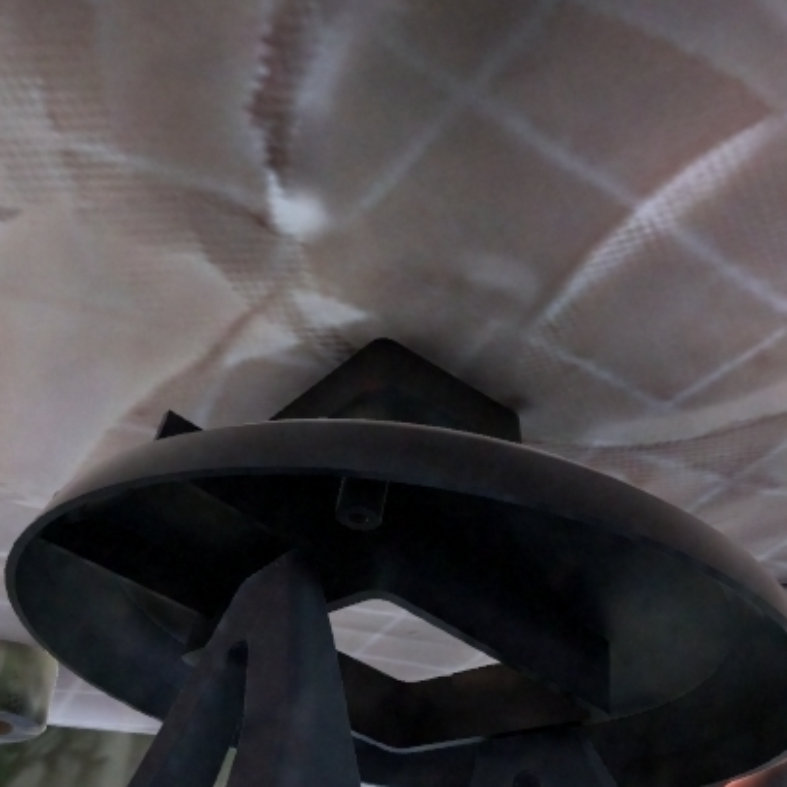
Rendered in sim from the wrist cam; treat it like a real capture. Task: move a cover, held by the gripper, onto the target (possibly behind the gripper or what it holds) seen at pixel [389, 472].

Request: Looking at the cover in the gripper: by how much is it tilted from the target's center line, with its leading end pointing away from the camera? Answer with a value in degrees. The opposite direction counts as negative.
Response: 1.1
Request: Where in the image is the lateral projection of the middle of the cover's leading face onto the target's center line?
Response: (394, 656)
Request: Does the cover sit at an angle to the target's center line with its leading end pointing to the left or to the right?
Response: Right
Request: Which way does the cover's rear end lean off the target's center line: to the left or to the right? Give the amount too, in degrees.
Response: 10.3° left
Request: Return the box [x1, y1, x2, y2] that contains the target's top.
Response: [245, 381, 534, 541]
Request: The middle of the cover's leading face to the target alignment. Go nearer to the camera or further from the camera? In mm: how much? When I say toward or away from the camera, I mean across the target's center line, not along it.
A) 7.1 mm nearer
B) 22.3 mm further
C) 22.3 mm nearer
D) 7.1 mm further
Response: B
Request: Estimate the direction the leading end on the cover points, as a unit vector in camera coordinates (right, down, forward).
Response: [0.15, -0.78, 0.61]
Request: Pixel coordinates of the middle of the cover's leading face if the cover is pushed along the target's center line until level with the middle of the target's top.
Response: (393, 413)
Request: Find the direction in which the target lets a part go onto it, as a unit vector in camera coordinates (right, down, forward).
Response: [-0.03, -0.80, 0.60]
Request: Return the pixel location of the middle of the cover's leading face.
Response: (399, 609)
